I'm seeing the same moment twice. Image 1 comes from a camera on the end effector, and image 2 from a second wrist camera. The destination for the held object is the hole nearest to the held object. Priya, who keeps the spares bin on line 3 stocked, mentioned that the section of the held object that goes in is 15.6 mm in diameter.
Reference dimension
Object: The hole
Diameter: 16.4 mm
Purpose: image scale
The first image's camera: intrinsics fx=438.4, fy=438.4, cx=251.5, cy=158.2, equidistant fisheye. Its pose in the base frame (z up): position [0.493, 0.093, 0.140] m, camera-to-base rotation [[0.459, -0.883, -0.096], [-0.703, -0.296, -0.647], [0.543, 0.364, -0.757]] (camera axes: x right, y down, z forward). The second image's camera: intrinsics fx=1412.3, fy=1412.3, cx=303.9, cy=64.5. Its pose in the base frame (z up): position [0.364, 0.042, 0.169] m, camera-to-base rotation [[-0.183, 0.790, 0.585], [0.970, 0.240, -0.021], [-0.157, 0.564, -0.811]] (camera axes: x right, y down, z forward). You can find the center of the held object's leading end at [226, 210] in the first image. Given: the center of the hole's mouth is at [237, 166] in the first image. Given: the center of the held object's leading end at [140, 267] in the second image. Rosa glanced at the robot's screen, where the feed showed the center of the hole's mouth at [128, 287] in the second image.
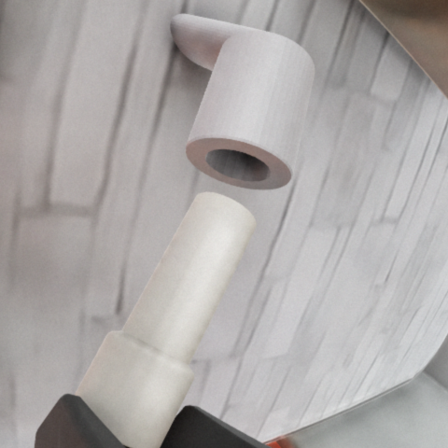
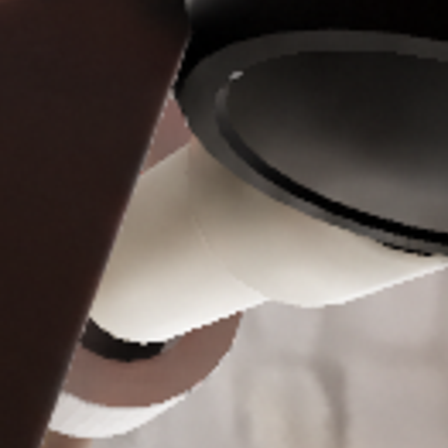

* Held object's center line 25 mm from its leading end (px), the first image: [177, 305]
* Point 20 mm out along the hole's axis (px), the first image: [216, 243]
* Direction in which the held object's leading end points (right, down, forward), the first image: [0.40, -0.77, 0.50]
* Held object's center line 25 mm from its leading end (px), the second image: [238, 215]
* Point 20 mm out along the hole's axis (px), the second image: [156, 250]
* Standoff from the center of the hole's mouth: 11.7 mm
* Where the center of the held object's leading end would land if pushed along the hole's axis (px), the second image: [125, 287]
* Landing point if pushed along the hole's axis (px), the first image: [239, 166]
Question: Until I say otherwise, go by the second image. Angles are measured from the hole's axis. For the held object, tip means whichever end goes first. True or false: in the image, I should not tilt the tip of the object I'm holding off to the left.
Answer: True
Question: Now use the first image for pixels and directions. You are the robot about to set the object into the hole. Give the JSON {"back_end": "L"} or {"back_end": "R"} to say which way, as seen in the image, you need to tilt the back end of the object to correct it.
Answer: {"back_end": "R"}
